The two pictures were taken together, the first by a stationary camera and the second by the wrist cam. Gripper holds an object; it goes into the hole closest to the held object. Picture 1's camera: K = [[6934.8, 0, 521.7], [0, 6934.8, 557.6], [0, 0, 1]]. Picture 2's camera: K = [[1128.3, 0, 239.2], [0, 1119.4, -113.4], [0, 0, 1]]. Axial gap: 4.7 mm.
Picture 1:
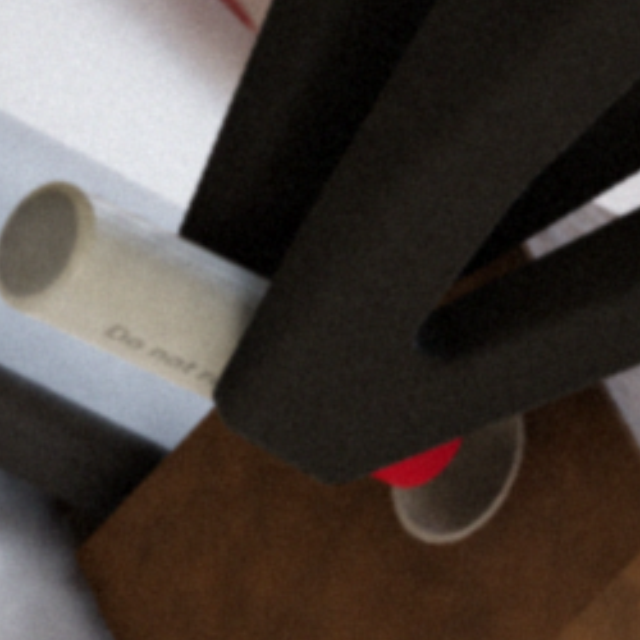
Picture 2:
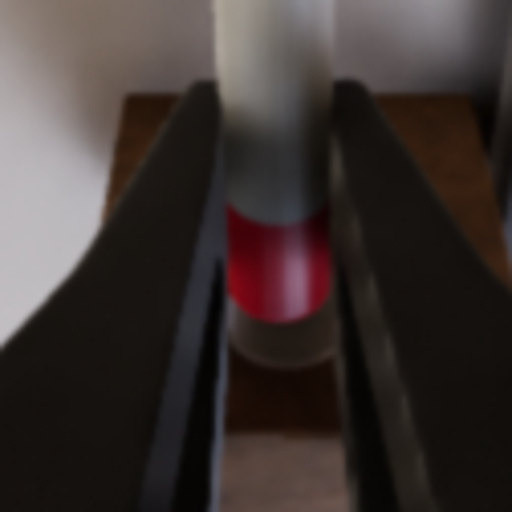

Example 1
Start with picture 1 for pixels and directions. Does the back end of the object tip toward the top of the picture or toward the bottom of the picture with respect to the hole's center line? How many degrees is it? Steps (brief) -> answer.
Leading end at [432, 432]
30 mm back along its center line: [169, 306]
If it were straight, that would be at [166, 308]
The difference has a component of 2.3 px toward the top of the picture
At about 13.23 px/mm, that's 2.3 / 13.23 = 0.2 mm
Its back end leans asin(0.2 / 30) = 0° that way
Final answer: 0°
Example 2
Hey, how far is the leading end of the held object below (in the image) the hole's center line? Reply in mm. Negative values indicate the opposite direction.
-1.1
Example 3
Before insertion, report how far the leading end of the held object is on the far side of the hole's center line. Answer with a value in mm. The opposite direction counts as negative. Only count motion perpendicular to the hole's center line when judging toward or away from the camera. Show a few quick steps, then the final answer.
Picture 1: leading end at [432, 432], hole at [457, 458]
Picture 2: leading end at [279, 291], hole at [286, 311]
Let g be the gap along the axis, d the offset away from picture 1's camera, and s the offset downward in picture 1
s ≈ -1.1 mm
In picture 1 it looks 2.6 mm out along the axis: 0.74 g + 0.68 d = 2.6
In picture 2 it looks -0.7 mm across the axis (right is positive): 0.89 d - 0.45 s = -0.7
Solving: g = 4.7 mm, d = -1.3 mm
Final answer: -1.3
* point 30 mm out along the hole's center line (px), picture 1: [194, 336]
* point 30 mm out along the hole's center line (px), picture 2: [284, 86]
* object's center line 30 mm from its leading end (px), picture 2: [275, 57]
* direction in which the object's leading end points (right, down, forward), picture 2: [0.03, 0.87, 0.49]
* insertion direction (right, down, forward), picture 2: [0.03, 0.88, 0.48]
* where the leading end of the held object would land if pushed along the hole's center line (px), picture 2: [280, 323]
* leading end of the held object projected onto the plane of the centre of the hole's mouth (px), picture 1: [473, 451]
